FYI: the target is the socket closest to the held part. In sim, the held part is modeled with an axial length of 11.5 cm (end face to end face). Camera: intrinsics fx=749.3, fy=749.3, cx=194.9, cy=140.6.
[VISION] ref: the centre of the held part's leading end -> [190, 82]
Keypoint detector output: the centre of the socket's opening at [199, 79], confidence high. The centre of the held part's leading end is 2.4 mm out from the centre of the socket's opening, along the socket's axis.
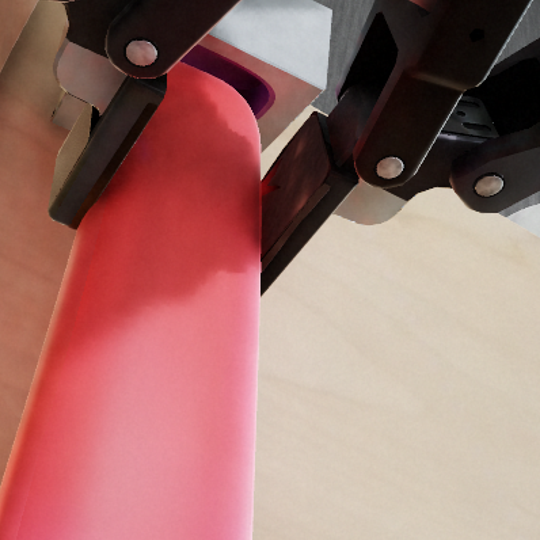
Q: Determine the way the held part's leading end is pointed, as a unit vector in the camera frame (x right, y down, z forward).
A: [0.10, -0.73, 0.67]
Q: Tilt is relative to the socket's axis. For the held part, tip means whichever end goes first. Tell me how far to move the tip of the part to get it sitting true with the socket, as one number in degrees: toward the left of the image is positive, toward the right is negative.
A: -3°
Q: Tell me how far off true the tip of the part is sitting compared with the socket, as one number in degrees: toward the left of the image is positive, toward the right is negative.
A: 3°
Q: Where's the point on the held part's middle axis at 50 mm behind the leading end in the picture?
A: [164, 251]
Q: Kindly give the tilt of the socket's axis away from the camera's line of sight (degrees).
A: 46°
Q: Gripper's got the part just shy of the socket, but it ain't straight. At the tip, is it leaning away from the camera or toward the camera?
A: Away
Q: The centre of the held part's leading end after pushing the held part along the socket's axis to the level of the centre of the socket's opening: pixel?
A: [192, 75]
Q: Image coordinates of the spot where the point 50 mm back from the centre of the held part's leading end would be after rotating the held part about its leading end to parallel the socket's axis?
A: [149, 256]
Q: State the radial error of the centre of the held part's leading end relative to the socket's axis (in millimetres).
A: 2.0 mm
